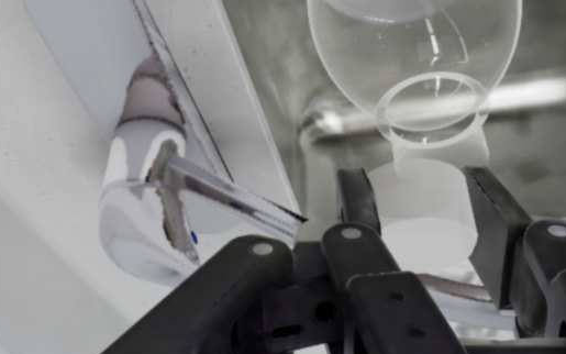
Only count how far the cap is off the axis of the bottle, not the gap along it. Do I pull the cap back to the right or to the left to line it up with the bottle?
right

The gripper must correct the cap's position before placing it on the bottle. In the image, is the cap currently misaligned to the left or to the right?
To the left

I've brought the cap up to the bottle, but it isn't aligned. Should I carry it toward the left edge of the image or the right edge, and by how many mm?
The right edge, 9.5 mm
